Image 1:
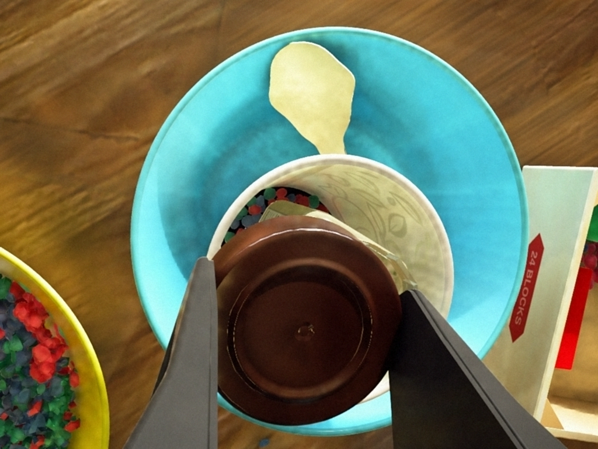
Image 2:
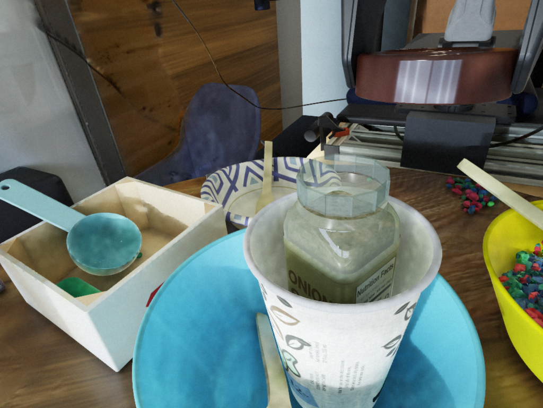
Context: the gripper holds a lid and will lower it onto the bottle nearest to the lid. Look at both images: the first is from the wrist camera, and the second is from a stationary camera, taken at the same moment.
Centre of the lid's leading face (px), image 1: (292, 311)
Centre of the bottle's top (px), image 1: (358, 309)
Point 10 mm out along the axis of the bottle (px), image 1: (369, 318)
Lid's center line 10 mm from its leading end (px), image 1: (301, 328)
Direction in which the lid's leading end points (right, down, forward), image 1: [-0.21, -0.23, 0.95]
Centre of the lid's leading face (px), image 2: (427, 93)
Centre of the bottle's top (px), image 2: (342, 172)
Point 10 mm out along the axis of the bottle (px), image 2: (343, 150)
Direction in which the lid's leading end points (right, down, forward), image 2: [0.04, 0.90, 0.43]
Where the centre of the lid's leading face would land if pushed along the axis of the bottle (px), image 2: (411, 190)
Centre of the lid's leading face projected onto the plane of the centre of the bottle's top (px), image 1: (267, 281)

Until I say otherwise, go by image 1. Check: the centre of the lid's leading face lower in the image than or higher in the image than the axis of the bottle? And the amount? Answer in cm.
Higher, 0.95 cm

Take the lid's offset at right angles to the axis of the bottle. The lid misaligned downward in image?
No

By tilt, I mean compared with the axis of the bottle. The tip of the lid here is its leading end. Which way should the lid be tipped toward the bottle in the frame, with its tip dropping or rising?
dropping

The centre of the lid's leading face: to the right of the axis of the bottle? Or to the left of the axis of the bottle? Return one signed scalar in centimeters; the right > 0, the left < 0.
-2.71
